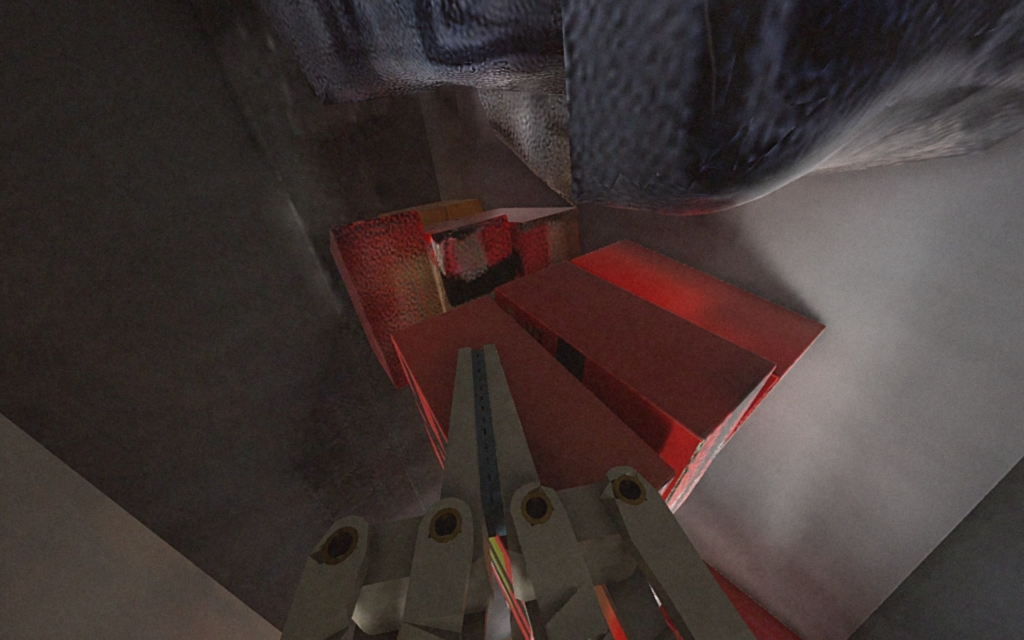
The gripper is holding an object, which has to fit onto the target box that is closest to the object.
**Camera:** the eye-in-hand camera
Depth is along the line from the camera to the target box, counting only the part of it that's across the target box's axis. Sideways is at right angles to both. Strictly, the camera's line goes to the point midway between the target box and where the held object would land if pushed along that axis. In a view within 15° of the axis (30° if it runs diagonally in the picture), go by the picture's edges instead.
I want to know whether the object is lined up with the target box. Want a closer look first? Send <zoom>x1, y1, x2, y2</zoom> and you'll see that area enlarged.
<zoom>410, 190, 860, 640</zoom>
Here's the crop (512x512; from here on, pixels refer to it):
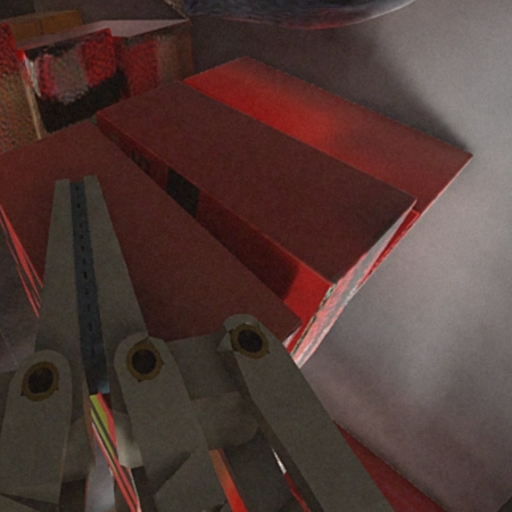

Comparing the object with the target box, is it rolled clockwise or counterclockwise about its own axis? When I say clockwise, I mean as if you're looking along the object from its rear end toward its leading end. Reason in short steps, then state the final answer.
Across its leading end, its midline runs from x=96, y=199 to x=257, y=391
Matched to the target box, that would run from x=97, y=201 to x=259, y=389
So it's rolled about 2° clockwise
=> clockwise

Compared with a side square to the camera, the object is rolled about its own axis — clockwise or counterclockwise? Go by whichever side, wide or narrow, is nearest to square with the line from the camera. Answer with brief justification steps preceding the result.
Across its leading end, its midline runs from x=96, y=199 to x=257, y=391
Square to the camera, that would run from x=98, y=175 to x=235, y=398
So it's rolled about 24° counterclockwise
=> counterclockwise

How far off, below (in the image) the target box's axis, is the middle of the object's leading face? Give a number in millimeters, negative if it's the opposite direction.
0.3

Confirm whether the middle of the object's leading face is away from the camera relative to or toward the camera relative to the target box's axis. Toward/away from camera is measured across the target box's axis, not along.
away

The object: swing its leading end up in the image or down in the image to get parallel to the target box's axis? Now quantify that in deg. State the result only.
2° up

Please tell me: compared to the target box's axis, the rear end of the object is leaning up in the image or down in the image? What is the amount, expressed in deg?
2° up

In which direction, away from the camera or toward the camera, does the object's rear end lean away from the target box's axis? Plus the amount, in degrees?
3° away

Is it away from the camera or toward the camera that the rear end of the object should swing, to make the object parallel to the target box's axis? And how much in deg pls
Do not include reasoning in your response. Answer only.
3° toward

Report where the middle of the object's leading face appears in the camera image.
x=159, y=273

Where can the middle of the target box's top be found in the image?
x=170, y=264

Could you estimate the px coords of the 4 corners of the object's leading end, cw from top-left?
x=88, y=119, x=305, y=320, x=231, y=431, x=102, y=255

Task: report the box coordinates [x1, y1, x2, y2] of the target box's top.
[94, 109, 336, 428]

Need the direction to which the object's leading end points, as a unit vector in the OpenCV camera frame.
[0.84, -0.37, 0.41]

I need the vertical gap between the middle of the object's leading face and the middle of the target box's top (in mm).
4.7

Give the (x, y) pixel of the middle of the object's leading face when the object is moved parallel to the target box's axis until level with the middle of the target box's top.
x=166, y=268

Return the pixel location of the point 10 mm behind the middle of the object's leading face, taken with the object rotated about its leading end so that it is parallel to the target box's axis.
x=143, y=284
